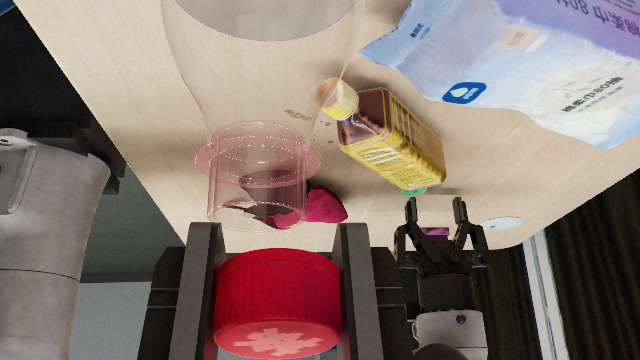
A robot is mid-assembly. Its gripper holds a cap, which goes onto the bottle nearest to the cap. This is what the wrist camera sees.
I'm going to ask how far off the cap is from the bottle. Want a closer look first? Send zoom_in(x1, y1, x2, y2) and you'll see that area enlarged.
zoom_in(180, 120, 420, 360)
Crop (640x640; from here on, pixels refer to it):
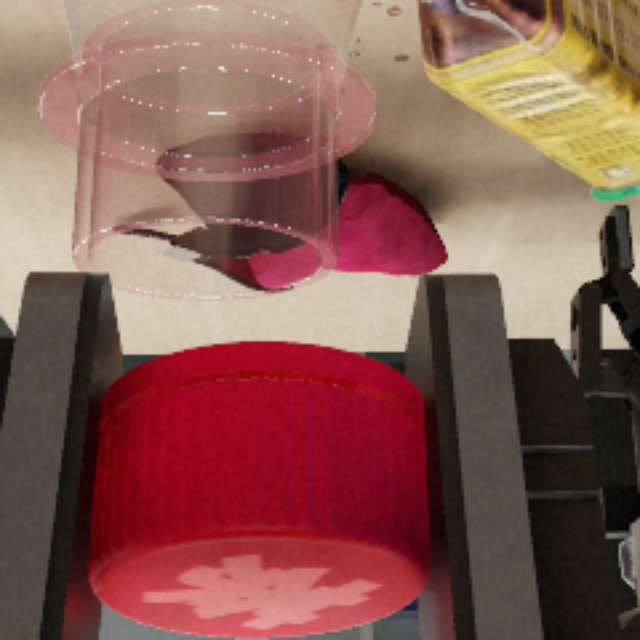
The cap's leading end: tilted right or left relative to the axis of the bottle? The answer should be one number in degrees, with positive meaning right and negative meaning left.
0.8
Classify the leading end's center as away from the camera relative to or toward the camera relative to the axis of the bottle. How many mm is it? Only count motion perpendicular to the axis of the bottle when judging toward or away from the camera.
0 mm
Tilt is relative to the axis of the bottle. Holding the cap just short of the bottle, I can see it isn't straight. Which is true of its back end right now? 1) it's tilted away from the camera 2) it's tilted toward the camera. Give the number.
2
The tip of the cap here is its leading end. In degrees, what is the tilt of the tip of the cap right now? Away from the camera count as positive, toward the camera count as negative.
+12.5°
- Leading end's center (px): (263, 414)
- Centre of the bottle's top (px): (206, 263)
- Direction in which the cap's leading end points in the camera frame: [-0.03, -0.82, 0.57]
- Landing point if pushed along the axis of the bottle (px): (264, 264)
